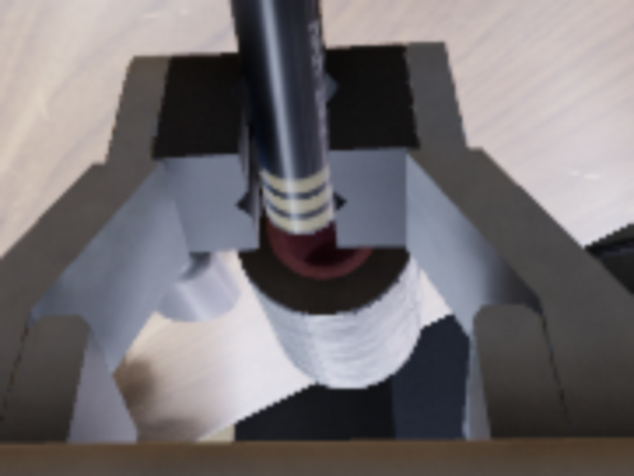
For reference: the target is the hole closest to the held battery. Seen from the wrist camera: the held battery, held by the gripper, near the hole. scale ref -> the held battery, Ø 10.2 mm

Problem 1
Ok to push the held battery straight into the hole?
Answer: No. Swing the held battery's rear end 5° to the left and 10° toward the viewer, pivoting on its leading end. Move the held battery 2 mm to the right and 6 mm away from the viewer. Then push it straight in.
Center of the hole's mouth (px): [323, 219]
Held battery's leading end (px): [302, 207]
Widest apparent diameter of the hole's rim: 93 px
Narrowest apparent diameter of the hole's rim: 90 px
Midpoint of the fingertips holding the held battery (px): [292, 75]
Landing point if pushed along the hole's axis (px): [318, 259]
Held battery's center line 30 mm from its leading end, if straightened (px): [267, 92]
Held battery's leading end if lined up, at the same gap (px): [308, 164]
